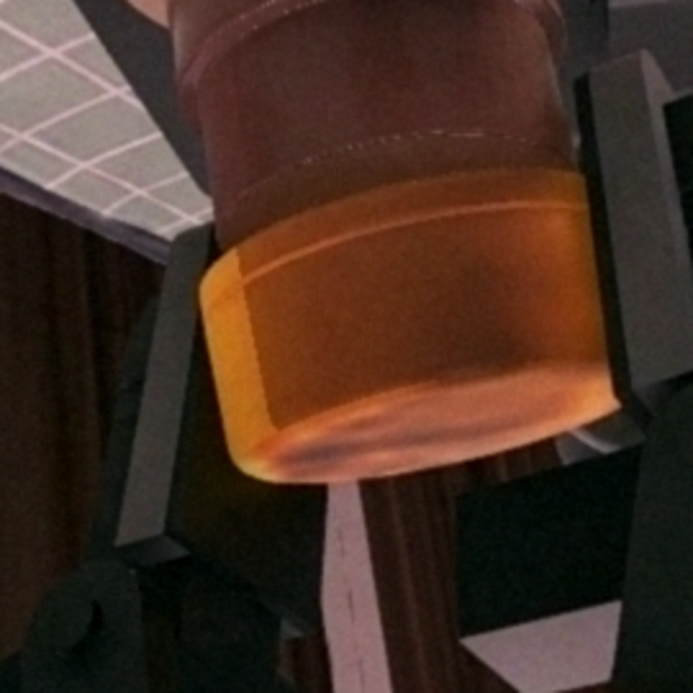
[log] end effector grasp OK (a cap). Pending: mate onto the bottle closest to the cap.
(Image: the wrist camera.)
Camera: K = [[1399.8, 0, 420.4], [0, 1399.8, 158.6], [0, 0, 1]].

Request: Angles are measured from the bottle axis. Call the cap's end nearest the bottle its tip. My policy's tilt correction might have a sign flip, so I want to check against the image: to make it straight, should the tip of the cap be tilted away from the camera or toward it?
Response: The tip should be tilted away from the camera.
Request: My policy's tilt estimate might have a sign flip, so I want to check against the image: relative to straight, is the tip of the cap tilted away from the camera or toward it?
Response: The tip is tilted toward the camera.
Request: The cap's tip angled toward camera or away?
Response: toward
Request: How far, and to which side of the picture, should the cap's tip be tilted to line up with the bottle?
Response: 1.6° to the right
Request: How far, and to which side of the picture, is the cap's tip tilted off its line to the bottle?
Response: 1.6° to the left
